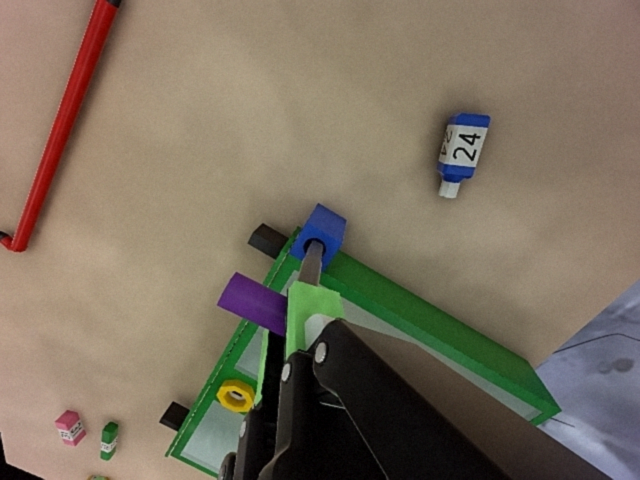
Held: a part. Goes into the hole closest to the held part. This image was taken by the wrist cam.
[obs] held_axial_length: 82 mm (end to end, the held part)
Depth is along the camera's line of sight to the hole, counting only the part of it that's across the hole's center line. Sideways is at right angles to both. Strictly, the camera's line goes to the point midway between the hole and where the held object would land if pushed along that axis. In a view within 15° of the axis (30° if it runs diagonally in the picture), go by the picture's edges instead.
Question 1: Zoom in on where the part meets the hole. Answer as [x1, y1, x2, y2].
[260, 200, 360, 300]
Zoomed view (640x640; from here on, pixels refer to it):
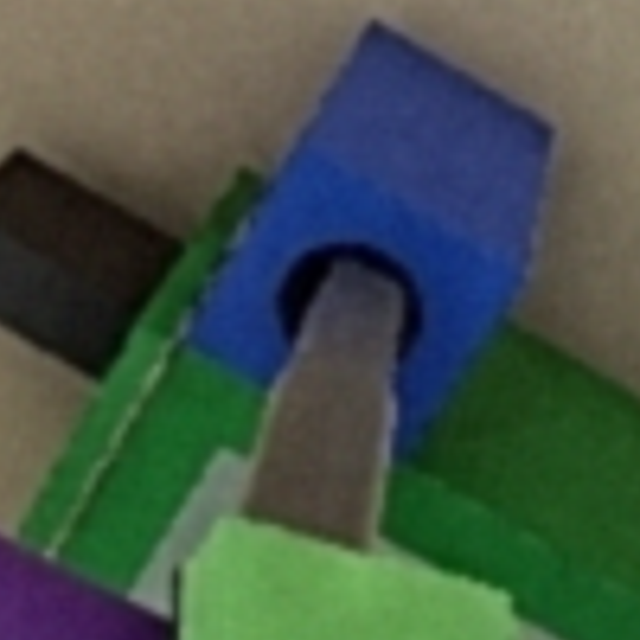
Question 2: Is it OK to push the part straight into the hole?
No. Swing the part's tail end 4° left, pivoting on its leading end. Shift the part 3.2 mm away from the camera. Then push it straight in.
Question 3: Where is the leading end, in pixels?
(357, 291)
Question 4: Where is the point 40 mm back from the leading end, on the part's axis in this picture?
(310, 505)
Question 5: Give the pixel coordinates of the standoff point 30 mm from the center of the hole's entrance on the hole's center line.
(294, 446)
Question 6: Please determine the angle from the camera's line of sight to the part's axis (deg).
28°
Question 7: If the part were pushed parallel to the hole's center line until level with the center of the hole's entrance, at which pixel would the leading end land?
(360, 286)
